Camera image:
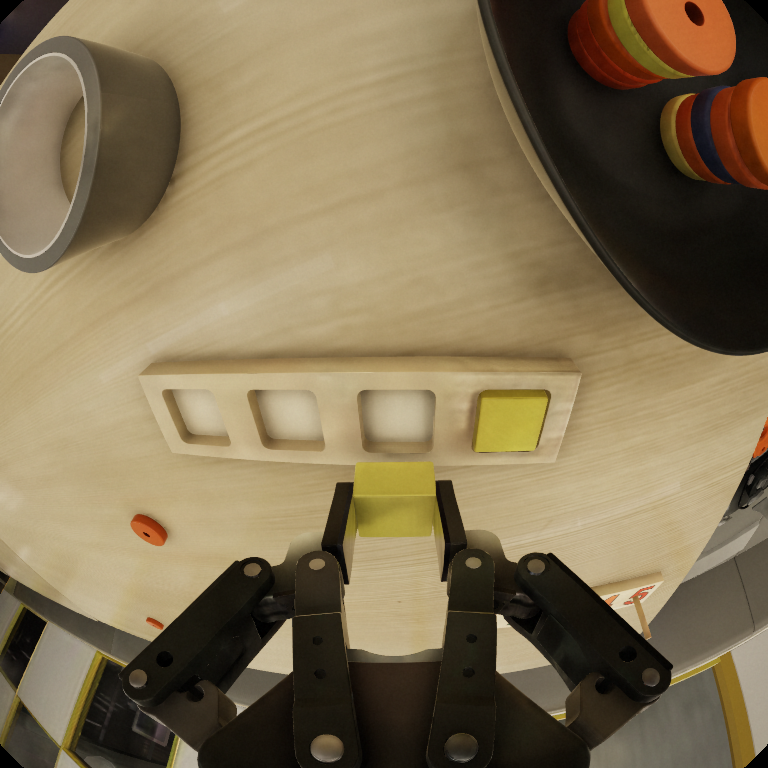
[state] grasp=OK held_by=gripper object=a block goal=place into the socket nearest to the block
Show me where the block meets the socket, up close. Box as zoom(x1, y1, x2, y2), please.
zoom(290, 340, 500, 550)
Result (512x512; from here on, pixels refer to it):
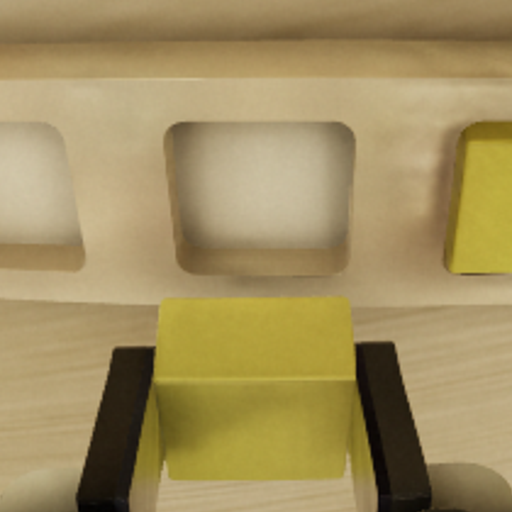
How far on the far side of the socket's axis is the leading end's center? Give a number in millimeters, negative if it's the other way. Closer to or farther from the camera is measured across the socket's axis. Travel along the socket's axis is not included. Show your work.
Leading end at (255, 352), socket at (260, 204)
Gap along the axis ≈ 23.2 mm
Pushed straight in, it lands at (261, 263)
Its miss has a component of 58.2 px away from the camera
Scale that way ≈ 4.02 px/mm
Offset = 58.2 / 4.02 = 14.5 mm
Final answer: +14.5
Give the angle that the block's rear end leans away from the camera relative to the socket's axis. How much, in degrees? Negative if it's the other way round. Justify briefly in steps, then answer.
If it were straight, the block would be seen about 48° from end-on
It's seen about 52° from end-on
Its rear end leans 52 - 48 = 4° away from the camera, so its leading end points toward the camera
Final answer: +4
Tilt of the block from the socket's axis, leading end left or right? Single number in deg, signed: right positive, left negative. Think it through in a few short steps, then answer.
Leading end at (255, 352)
10 mm back along its center line: (255, 399)
If it were straight, that would be at (252, 397)
The difference has a component of 3.5 px right
At about 6.05 px/mm, that's 3.5 / 6.05 = 0.6 mm
Its rear end leans asin(0.6 / 10) = 3° that way, so its leading end points left
Final answer: -3
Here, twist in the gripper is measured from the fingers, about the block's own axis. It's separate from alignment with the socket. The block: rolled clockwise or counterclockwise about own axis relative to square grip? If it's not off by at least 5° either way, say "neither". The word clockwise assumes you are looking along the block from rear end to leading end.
neither
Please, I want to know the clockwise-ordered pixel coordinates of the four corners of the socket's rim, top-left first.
(160, 121), (356, 121), (349, 277), (178, 275)
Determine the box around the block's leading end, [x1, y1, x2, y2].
[159, 292, 349, 402]
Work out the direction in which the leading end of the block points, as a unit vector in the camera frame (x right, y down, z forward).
[0.01, -0.59, 0.81]
